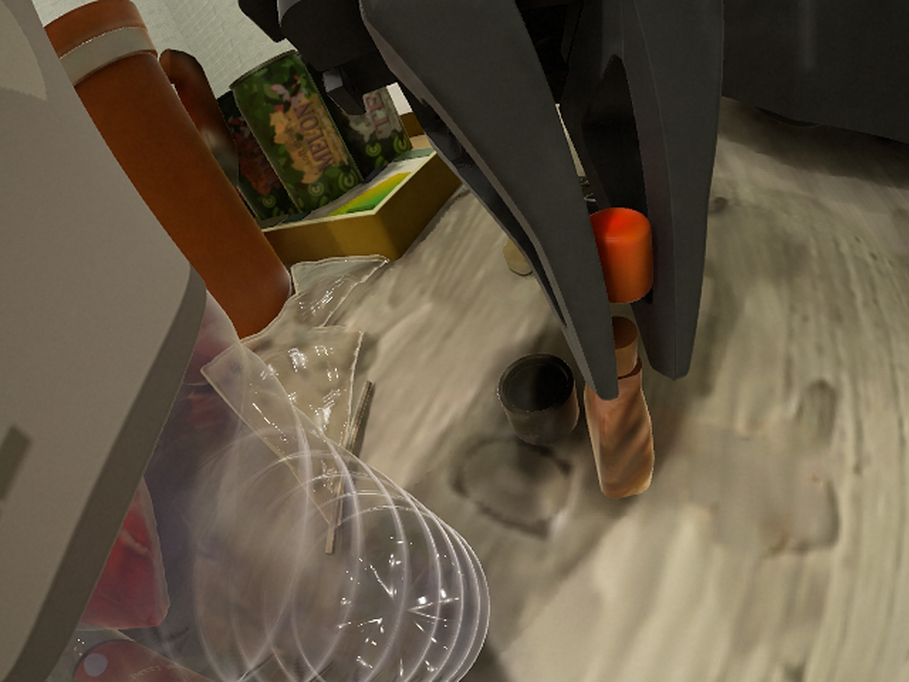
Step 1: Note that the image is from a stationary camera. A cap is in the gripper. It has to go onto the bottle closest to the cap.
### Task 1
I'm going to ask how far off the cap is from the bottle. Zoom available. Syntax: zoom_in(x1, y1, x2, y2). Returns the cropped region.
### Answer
zoom_in(510, 160, 730, 380)
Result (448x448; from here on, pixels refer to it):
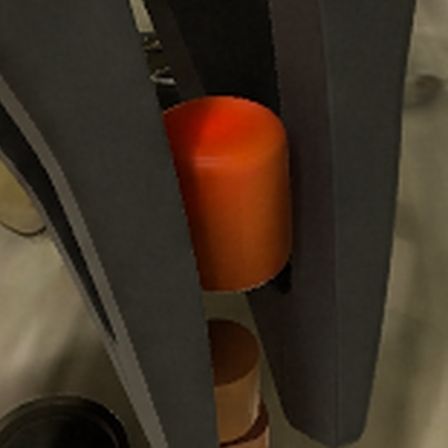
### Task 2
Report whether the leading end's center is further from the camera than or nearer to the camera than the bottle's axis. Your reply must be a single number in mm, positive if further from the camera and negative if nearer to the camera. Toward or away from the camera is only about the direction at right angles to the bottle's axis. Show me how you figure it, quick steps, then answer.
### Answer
Leading end at (224, 253), bottle at (214, 350)
Gap along the axis ≈ 12.4 mm
Pushed straight on, it lands at (229, 346)
Its miss has a component of 4.1 px further from the camera
Scale that way ≈ 7.29 px/mm
Offset = 4.1 / 7.29 = 0.6 mm
Final answer: 0.6
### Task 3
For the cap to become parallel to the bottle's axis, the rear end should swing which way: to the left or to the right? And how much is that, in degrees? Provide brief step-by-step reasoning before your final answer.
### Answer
Leading end at (224, 253)
10 mm back along its center line: (218, 159)
If it were straight, that would be at (217, 162)
The difference has a component of 0.7 px to the right
At about 11.63 px/mm, that's 0.7 / 11.63 = 0.1 mm
Its rear end leans asin(0.1 / 10) = 1° that way, so its leading end points to the left
Final answer: 1° left
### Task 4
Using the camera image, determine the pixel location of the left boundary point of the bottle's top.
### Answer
(170, 352)
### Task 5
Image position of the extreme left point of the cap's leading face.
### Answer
(157, 257)
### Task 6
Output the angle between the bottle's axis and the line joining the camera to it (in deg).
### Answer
42
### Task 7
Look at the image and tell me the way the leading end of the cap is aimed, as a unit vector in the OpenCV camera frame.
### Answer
[0.31, 0.69, 0.65]
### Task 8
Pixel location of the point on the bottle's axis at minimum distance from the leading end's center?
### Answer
(208, 258)
